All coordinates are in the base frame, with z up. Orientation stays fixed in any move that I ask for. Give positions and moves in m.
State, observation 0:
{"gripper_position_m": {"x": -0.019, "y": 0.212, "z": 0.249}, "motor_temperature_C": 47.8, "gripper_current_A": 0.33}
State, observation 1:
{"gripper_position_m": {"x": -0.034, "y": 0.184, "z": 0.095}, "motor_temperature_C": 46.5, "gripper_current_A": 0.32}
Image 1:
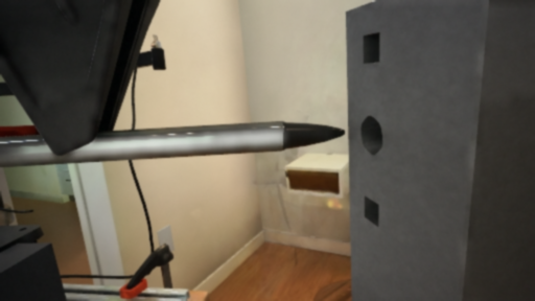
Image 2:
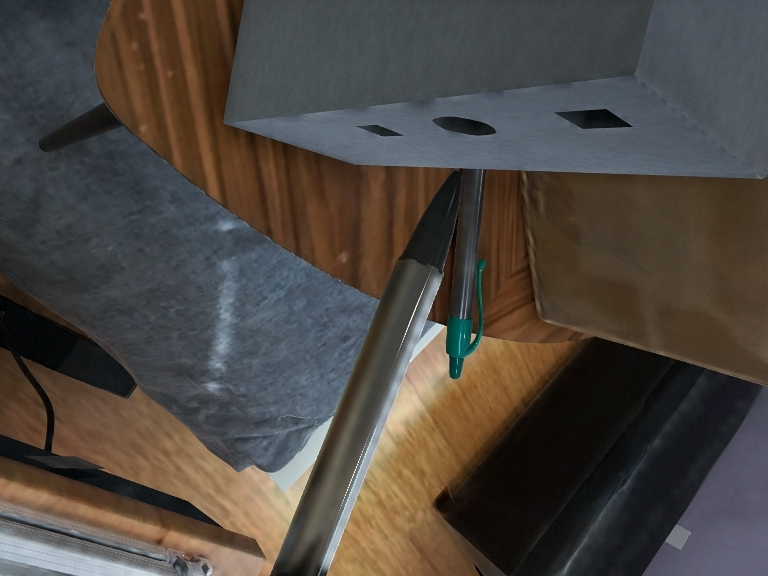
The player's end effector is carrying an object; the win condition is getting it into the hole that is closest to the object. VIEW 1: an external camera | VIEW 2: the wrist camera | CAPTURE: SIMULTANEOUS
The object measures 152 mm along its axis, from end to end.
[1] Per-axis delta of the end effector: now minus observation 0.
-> {"x": -0.015, "y": -0.028, "z": -0.154}
